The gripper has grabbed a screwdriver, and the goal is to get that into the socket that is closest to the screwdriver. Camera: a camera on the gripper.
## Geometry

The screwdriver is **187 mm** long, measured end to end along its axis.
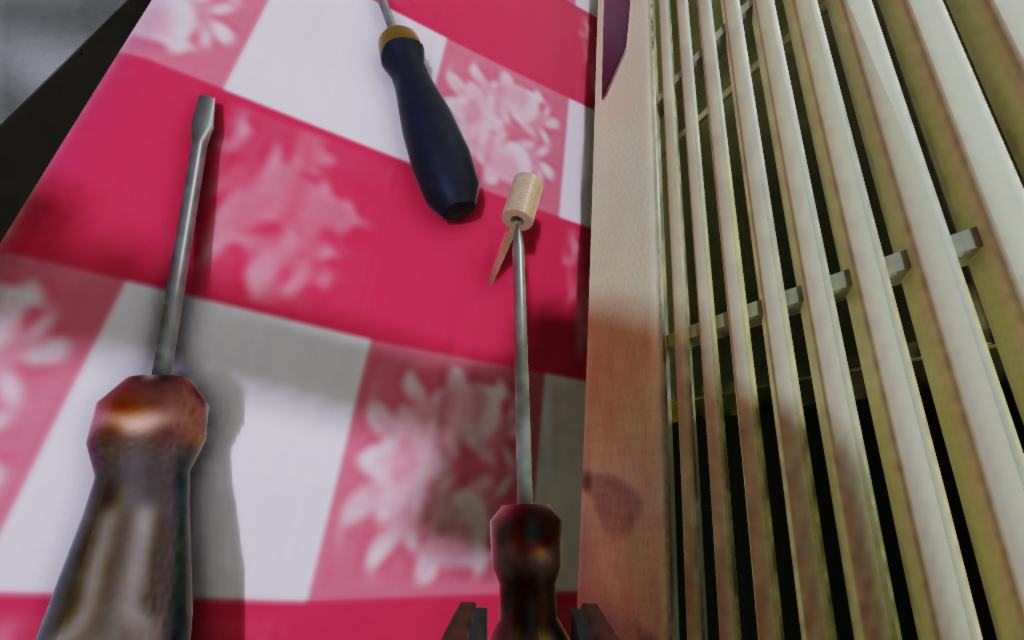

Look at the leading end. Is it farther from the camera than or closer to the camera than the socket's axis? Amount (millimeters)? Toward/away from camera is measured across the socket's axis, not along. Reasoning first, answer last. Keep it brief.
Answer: Leading end at [517, 224], socket at [517, 220]
Gap along the axis ≈ 0.2 mm
Pushed straight in, it lands at [517, 223]
Its miss has a component of 2.8 px farther from the camera
Scale that way ≈ 1.55 px/mm
Offset = 2.8 / 1.55 = 1.8 mm
Answer: farther, 1.8 mm
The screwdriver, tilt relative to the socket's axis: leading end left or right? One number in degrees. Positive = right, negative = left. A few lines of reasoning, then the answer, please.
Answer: Leading end at [517, 224]
50 mm back along its center line: [520, 338]
If it were straight, that would be at [484, 335]
The difference has a component of 35.1 px right
At about 2.84 px/mm, that's 35.1 / 2.84 = 12.4 mm
Its rear end leans asin(12.4 / 50) = 14° that way, so its leading end points left
Answer: -14
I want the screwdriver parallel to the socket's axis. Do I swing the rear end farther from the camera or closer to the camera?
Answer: farther
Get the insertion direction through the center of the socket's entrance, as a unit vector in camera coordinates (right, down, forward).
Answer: [0.24, -0.88, 0.42]
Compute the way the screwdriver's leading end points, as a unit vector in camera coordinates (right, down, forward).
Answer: [-0.02, -0.90, 0.43]
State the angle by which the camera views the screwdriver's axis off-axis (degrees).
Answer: 52°
